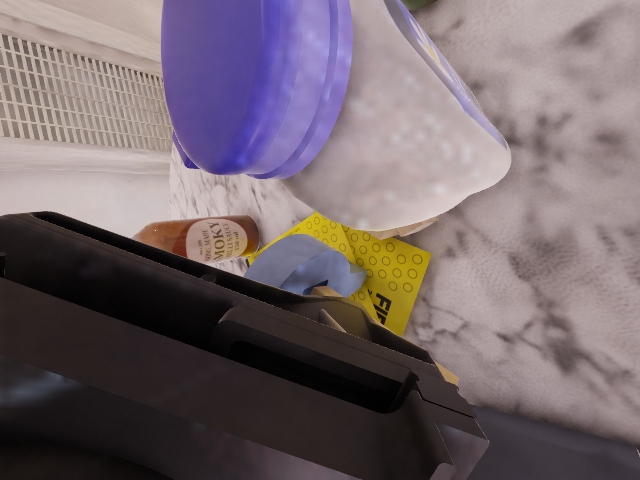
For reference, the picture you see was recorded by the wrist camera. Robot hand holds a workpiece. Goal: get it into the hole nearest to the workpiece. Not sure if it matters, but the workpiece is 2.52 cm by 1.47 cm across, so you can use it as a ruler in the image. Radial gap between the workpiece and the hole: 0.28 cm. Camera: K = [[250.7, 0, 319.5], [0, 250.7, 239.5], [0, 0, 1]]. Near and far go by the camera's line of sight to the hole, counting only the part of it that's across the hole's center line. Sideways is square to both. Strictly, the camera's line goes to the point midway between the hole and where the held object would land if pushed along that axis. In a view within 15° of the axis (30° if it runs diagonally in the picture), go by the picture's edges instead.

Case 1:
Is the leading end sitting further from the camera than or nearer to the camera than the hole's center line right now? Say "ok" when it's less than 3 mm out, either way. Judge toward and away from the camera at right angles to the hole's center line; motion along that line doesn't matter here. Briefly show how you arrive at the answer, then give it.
Leading end at (311, 305), hole at (311, 305)
Gap along the axis ≈ 2.0 mm
Pushed straight in, it lands at (308, 303)
Its miss has a component of 4.0 px nearer to the camera
Scale that way ≈ 0.84 px/mm
Offset = 4.0 / 0.84 = 4.8 mm
Answer: nearer
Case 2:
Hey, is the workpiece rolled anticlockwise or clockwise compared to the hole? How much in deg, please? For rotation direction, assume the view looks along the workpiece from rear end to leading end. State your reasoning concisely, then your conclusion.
Across its leading end, its midline runs from (302, 323) to (320, 285)
Matched to the hole, that would run from (306, 321) to (316, 287)
So it's rolled about 19° clockwise
Answer: 19° clockwise
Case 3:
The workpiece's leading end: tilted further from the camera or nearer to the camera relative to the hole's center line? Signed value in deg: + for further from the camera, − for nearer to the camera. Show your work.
Leading end at (311, 305)
10 mm back along its center line: (324, 315)
If it were straight, that would be at (323, 315)
The difference has a component of 0.5 px further from the camera
At about 0.8 px/mm, that's 0.5 / 0.8 = 0.6 mm
Its rear end leans asin(0.6 / 10) = 3° that way, so its leading end points nearer to the camera
Answer: -3
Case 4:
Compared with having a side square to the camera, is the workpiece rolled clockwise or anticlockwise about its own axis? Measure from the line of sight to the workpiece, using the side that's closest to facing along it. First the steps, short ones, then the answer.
Across its leading end, its midline runs from (302, 323) to (320, 285)
Square to the camera, that would run from (297, 323) to (324, 287)
So it's rolled about 26° anticlockwise
Answer: anticlockwise
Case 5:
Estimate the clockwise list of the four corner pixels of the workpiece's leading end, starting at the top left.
(313, 286), (327, 285), (309, 321), (294, 326)
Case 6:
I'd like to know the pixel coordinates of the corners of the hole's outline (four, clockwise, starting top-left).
(303, 289), (328, 279), (318, 319), (295, 332)
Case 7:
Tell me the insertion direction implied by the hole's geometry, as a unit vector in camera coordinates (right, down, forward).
[-0.71, -0.41, 0.58]
